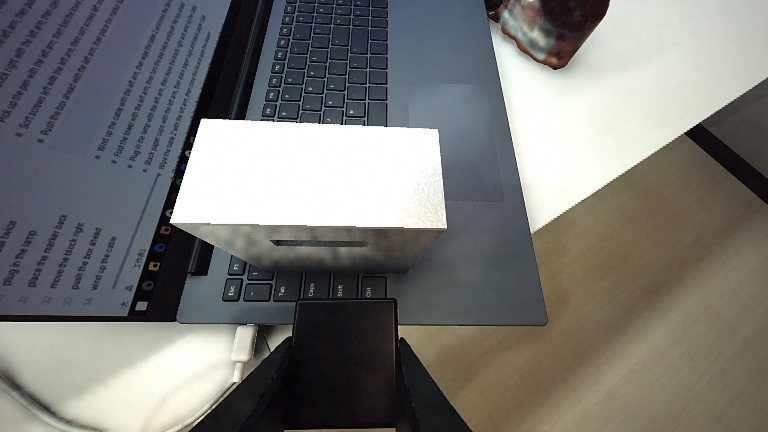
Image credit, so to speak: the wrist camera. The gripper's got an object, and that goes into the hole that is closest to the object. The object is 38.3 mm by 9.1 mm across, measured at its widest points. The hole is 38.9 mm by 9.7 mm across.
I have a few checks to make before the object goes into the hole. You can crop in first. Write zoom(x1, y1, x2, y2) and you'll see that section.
zoom(220, 182, 470, 432)
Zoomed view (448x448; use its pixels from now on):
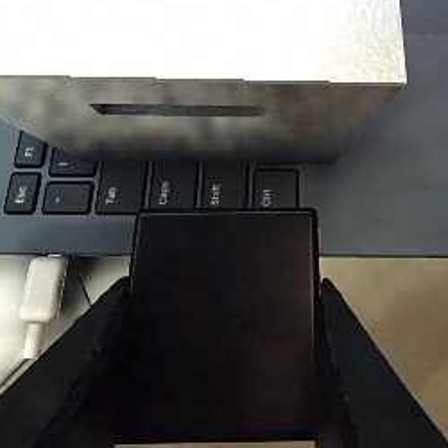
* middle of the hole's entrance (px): (181, 110)
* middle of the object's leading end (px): (229, 209)
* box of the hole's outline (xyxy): [87, 103, 266, 117]
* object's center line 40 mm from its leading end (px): (218, 437)
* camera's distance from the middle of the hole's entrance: 11.4 cm
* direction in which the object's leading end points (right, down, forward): [-0.01, -0.91, 0.41]
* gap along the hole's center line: 21.6 mm
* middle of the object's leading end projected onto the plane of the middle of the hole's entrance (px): (233, 112)

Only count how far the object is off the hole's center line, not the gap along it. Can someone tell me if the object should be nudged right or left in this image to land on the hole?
It should be nudged left.

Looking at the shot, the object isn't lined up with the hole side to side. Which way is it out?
Right

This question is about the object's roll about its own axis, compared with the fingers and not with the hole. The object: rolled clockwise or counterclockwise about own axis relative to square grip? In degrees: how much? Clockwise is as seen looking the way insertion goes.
counterclockwise, 1 degree

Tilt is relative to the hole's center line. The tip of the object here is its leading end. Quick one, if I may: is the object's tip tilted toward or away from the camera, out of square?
Away

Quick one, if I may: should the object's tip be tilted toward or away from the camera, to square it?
Toward
